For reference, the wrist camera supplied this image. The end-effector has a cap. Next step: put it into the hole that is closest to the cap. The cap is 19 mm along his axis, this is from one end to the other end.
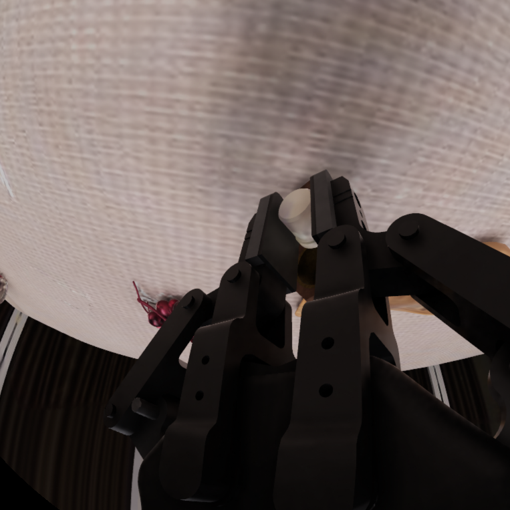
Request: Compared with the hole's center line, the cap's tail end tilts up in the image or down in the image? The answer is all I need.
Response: up
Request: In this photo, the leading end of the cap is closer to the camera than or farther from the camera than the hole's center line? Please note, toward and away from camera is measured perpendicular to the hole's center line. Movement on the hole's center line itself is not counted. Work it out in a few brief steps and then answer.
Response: Leading end at [316, 231], hole at [316, 262]
Gap along the axis ≈ 11.7 mm
Pushed straight in, it lands at [333, 243]
Its miss has a component of 3.0 px closer to the camera
Scale that way ≈ 1.48 px/mm
Offset = 3.0 / 1.48 = 2.0 mm
=> closer
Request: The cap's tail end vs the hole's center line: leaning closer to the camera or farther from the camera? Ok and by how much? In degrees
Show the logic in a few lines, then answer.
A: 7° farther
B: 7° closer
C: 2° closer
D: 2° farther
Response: Leading end at [316, 231]
10 mm back along its center line: [305, 216]
If it were straight, that would be at [300, 218]
The difference has a component of 1.8 px closer to the camera
At about 1.4 px/mm, that's 1.8 / 1.4 = 1.3 mm
Its tail end leans asin(1.3 / 10) = 7° that way, so its leading end points farther from the camera
=> B
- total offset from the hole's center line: 11.2 mm
